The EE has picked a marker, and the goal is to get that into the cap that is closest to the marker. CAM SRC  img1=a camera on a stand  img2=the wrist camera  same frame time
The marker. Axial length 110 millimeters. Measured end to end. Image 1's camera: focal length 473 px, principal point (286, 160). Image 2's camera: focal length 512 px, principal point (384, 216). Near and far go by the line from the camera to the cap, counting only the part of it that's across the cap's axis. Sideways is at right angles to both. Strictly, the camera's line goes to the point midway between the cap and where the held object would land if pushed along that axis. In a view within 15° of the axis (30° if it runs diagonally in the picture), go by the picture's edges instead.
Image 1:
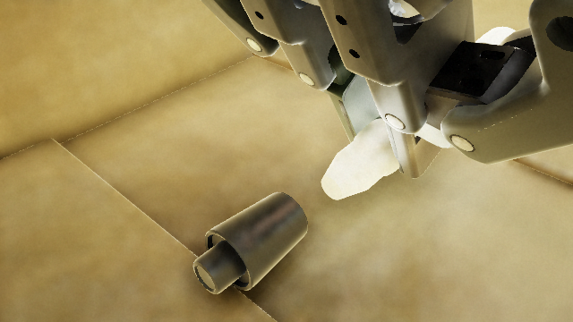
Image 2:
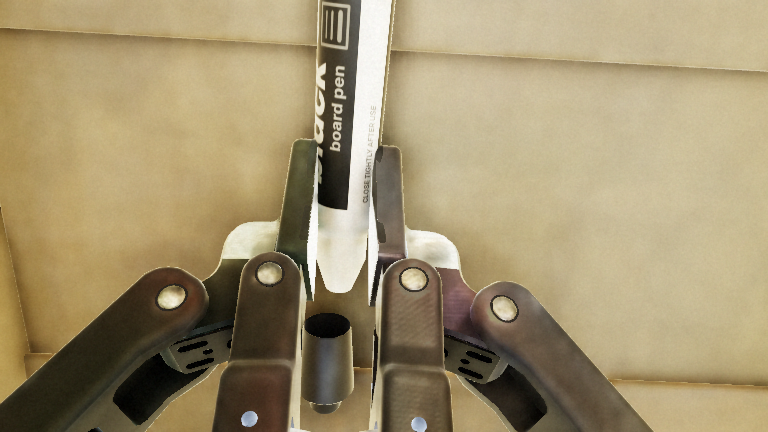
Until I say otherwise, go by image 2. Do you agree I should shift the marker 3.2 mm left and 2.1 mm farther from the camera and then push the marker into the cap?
No. Swing the marker's back end 4 degrees farther from the camera, pivoting on its leading end. Then make that move, and push it straight in.
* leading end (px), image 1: (331, 188)
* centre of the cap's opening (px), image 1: (288, 214)
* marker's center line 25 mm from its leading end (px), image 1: (381, 147)
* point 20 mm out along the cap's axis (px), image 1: (332, 181)
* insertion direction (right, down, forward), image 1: [-0.68, 0.46, -0.57]
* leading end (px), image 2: (338, 285)
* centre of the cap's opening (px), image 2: (327, 325)
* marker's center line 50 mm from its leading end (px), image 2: (349, 120)
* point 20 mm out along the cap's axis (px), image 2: (328, 268)
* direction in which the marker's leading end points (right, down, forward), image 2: [-0.09, 0.91, 0.41]
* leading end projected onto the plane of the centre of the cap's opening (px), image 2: (337, 329)
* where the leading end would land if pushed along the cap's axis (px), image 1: (296, 215)
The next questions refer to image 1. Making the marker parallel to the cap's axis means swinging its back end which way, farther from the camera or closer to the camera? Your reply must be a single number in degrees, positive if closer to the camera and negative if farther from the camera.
-4
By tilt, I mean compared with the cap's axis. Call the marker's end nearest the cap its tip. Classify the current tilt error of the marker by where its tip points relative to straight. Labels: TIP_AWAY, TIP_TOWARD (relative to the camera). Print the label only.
TIP_AWAY
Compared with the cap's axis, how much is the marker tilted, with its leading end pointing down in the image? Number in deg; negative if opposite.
1
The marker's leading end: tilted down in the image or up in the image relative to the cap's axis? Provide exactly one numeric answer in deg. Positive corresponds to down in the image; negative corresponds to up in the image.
1
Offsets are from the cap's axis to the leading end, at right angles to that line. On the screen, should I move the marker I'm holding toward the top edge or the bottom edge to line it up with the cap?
top
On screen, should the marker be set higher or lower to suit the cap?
higher
